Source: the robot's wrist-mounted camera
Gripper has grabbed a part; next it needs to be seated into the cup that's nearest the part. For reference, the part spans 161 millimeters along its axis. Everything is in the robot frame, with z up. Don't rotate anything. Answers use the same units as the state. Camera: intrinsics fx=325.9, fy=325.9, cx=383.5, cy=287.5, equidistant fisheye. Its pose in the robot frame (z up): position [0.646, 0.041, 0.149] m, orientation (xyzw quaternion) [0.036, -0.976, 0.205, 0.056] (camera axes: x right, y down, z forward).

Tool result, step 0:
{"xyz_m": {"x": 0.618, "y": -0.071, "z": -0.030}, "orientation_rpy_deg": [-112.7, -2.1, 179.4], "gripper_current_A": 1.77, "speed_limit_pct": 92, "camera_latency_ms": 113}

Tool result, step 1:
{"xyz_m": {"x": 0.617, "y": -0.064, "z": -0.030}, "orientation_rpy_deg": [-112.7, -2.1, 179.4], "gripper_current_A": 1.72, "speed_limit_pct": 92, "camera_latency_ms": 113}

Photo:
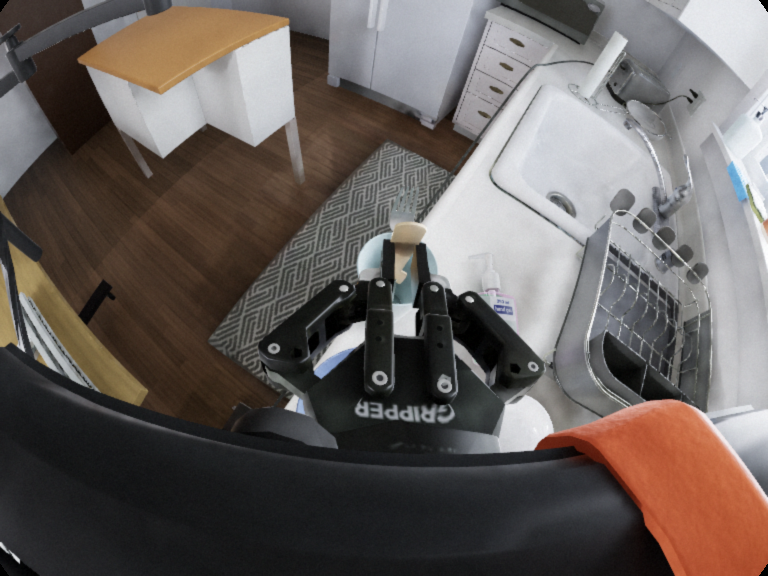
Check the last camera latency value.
113 ms
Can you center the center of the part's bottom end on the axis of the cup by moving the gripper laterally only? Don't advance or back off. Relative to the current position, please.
{"x": -0.013, "y": -0.026, "z": 0.000}
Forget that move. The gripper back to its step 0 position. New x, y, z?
{"x": 0.618, "y": -0.071, "z": -0.030}
